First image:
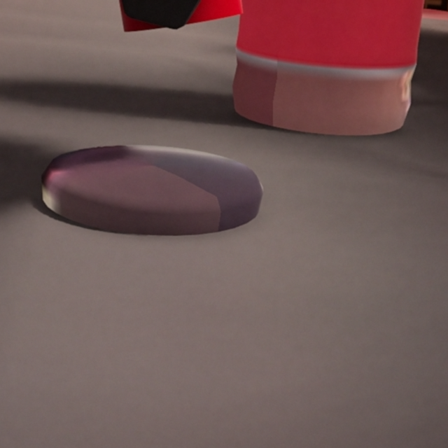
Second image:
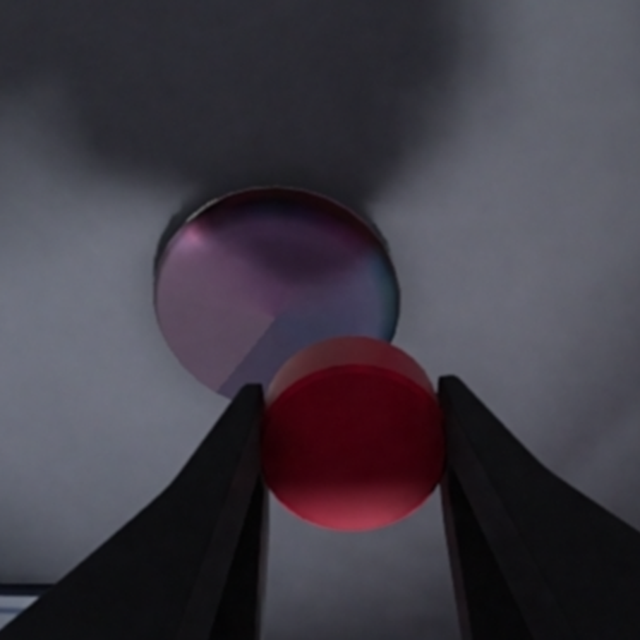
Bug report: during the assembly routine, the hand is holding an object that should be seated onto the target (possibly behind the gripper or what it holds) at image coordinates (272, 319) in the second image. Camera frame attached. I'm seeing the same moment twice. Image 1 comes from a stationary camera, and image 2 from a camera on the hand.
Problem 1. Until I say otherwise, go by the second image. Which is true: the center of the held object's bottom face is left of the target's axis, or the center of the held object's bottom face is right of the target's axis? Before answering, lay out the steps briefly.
Leading end at [351, 416], target at [272, 319]
Gap along the axis ≈ 33.4 mm
Pushed straight on, it lands at [346, 319]
Its miss has a component of 73.4 px right
Scale that way ≈ 4.68 px/mm
Offset = 73.4 / 4.68 = 15.7 mm
Answer: right
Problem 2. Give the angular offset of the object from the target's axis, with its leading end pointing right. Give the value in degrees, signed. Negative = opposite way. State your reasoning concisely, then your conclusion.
Leading end at [351, 416]
10 mm back along its center line: [353, 443]
If it were straight, that would be at [353, 455]
The difference has a component of 1.1 px left
At about 6.3 px/mm, that's 1.1 / 6.3 = 0.2 mm
Its back end leans asin(0.2 / 10) = 1° that way, so its leading end points right
Answer: +1
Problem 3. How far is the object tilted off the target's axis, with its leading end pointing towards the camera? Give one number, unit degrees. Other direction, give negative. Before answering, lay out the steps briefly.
Leading end at [351, 416]
10 mm back along its center line: [353, 443]
If it were straight, that would be at [353, 455]
The difference has a component of 10.5 px closer to the camera
At about 4.63 px/mm, that's 10.5 / 4.63 = 2.3 mm
Its back end leans asin(2.3 / 10) = 13° that way, so its leading end points farther from the camera
Answer: -13
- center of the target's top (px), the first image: [153, 166]
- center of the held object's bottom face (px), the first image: [183, 22]
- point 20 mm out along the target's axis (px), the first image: [158, 85]
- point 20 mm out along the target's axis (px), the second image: [265, 372]
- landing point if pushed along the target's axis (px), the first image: [174, 153]
